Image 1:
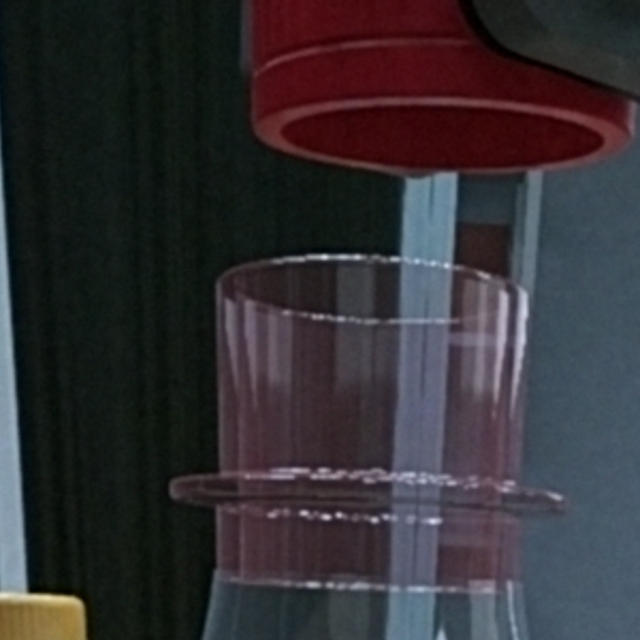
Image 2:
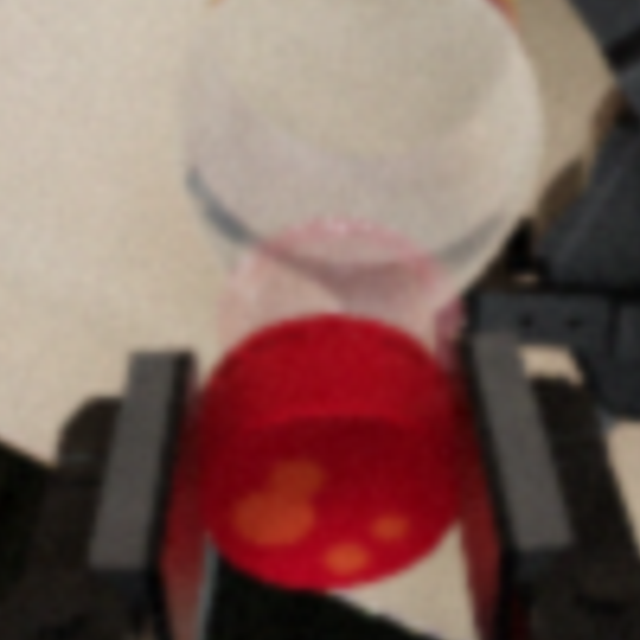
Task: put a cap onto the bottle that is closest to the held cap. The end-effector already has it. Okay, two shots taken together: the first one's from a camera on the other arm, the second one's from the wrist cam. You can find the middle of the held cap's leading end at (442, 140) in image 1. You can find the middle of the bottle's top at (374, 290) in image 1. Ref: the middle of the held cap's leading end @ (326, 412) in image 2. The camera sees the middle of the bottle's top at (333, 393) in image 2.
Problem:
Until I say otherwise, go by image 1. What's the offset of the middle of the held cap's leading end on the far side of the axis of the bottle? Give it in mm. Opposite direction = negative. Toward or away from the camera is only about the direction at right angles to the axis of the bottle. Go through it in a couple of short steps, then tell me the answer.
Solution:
Image 1: leading end at (442, 140), bottle at (374, 290)
Image 2: leading end at (326, 412), bottle at (333, 393)
Let g be the gap along the axis, d the offset away from image 1's camera, and s the offset to the right in image 1
s ≈ 4.8 mm
In image 1 it looks 10.1 mm out along the axis: 0.98 g - 0.18 d = 10.1
In image 2 it looks -0.7 mm across the axis (right is positive): -0.91 d + 0.41 s = -0.7
Solving: g = 10.8 mm, d = 2.9 mm
Answer: +2.9
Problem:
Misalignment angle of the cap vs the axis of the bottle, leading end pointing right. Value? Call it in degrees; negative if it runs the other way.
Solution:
+1
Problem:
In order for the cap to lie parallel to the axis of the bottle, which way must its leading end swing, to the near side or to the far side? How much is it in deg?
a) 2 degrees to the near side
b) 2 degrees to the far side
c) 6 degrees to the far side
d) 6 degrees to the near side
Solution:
d
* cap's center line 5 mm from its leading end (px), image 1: (444, 58)
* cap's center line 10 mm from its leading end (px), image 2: (329, 473)
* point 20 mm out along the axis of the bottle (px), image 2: (326, 501)
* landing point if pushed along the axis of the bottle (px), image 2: (330, 357)
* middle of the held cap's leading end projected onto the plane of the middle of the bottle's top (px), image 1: (434, 302)
